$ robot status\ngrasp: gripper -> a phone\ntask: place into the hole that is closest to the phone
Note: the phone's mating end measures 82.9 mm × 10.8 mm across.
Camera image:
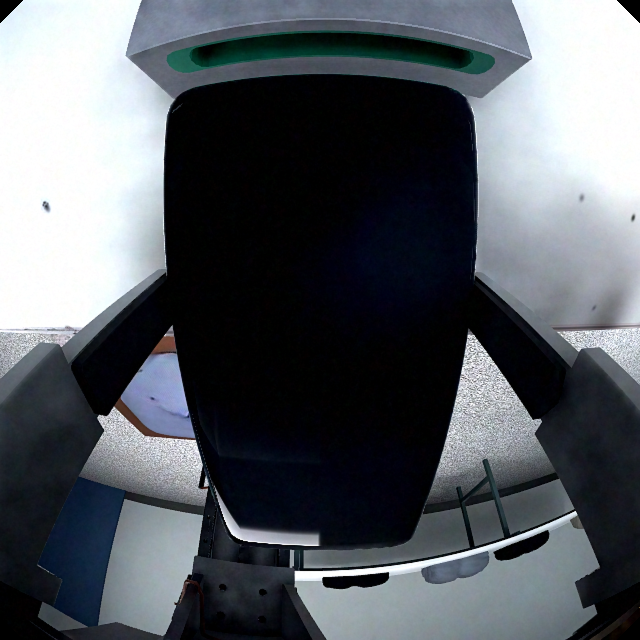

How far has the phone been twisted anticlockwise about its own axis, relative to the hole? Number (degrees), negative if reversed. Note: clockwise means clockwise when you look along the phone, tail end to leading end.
1

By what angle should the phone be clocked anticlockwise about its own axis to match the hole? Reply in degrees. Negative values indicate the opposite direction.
-1

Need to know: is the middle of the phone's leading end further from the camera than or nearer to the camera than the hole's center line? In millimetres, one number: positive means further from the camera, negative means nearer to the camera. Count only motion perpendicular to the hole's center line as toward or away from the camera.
-2.8

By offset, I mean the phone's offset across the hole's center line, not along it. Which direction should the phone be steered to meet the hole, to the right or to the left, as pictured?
It should be steered to the right.

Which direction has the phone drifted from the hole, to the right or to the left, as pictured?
It has drifted to the left.

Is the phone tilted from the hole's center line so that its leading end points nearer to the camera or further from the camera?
nearer

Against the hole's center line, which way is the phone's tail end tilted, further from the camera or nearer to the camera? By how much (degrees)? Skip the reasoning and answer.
3 degrees further

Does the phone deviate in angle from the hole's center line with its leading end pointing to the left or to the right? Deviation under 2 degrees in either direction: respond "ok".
ok
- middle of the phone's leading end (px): (320, 76)
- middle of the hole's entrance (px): (334, 44)
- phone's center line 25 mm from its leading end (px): (320, 162)
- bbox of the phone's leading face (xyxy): [179, 85, 461, 97]
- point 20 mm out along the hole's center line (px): (336, 99)
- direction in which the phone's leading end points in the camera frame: [0.00, -0.96, -0.29]
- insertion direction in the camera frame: [-0.02, -0.97, -0.24]
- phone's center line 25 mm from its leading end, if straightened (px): (322, 161)
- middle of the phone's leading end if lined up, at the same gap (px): (336, 81)
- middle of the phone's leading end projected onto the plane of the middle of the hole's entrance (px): (319, 39)
